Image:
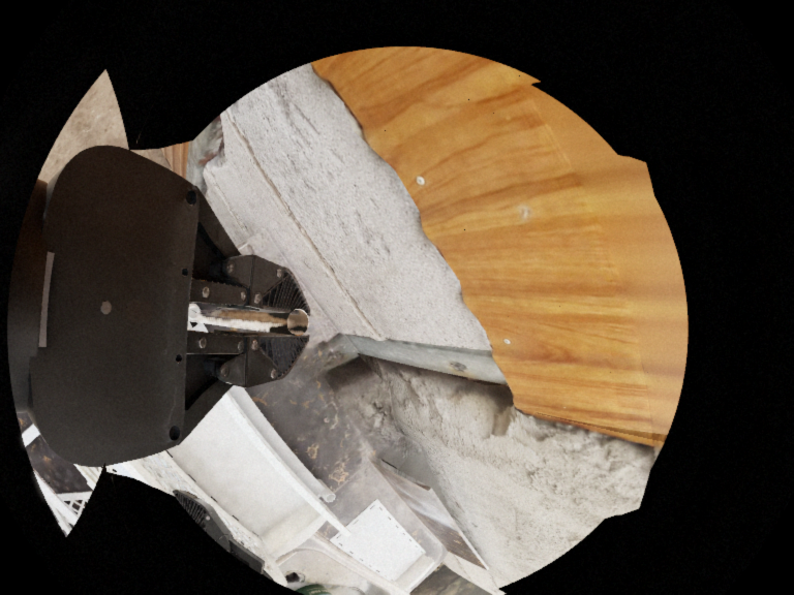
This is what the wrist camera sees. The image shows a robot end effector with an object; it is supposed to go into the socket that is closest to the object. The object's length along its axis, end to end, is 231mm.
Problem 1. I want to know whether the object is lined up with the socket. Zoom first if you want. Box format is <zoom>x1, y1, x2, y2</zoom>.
<zoom>140, 250, 250, 360</zoom>
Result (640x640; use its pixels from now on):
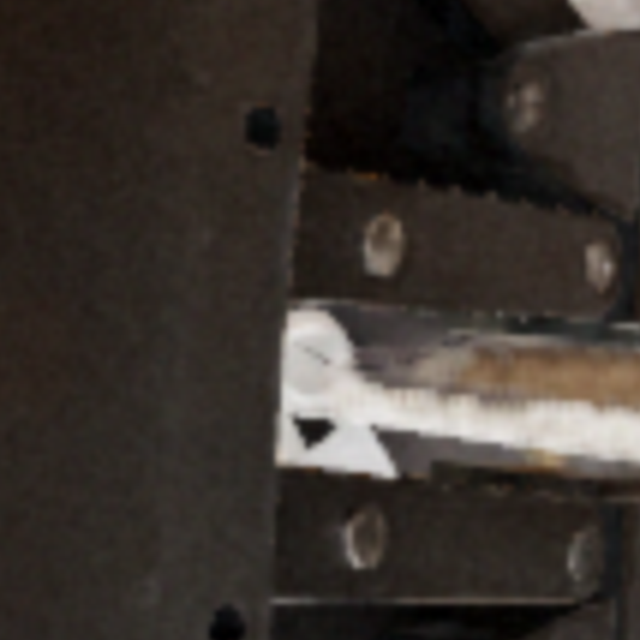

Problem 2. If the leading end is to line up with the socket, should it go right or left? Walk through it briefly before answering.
Leading end at (353, 383), socket at (314, 370)
Gap along the axis ≈ 7.9 mm
Pushed straight in, it lands at (352, 380)
Its miss has a component of 37.3 px right
Scale that way ≈ 4.4 px/mm
Offset = 37.3 / 4.4 = 8.5 mm
=> Left

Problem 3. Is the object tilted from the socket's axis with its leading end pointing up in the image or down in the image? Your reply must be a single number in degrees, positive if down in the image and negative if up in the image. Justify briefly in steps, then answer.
Leading end at (353, 383)
50 mm back along its center line: (415, 388)
If it were straight, that would be at (367, 408)
The difference has a component of 17.4 px up in the image
At about 5.45 px/mm, that's 17.4 / 5.45 = 3.2 mm
Its rear end leans asin(3.2 / 50) = 4° that way, so its leading end points down in the image
=> 4

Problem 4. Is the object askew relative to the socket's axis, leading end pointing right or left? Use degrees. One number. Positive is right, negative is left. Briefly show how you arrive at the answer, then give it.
Leading end at (353, 383)
50 mm back along its center line: (415, 388)
If it were straight, that would be at (367, 408)
The difference has a component of 49.6 px right
At about 5.12 px/mm, that's 49.6 / 5.12 = 9.7 mm
Its rear end leans asin(9.7 / 50) = 11° that way, so its leading end points left
=> -11
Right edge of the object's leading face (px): (387, 381)
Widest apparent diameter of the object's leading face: 75 px
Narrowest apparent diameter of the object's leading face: 67 px
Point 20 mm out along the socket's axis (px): (316, 378)
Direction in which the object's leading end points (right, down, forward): [-0.78, 0.04, 0.63]
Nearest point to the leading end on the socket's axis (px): (315, 373)
